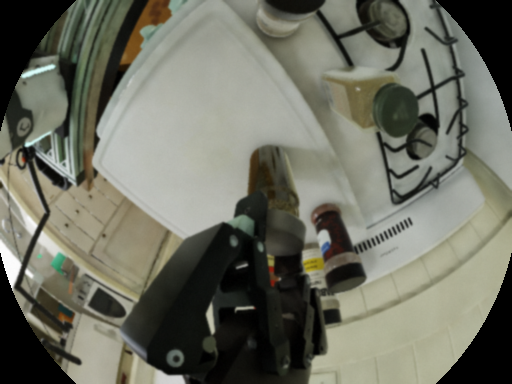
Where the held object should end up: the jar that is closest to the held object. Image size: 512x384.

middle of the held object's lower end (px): [275, 227]
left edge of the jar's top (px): [248, 219]
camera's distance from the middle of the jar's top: 14.0 cm
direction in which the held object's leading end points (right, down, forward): [0.23, -0.74, 0.63]
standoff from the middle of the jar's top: 11.2 mm
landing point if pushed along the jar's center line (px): [274, 215]
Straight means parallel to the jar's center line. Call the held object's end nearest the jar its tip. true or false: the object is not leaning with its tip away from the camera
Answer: true
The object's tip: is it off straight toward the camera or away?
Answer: Toward, by 8°.
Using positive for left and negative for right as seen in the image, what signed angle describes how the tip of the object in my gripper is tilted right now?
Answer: -14°
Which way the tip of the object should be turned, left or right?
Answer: It should be turned to the left.
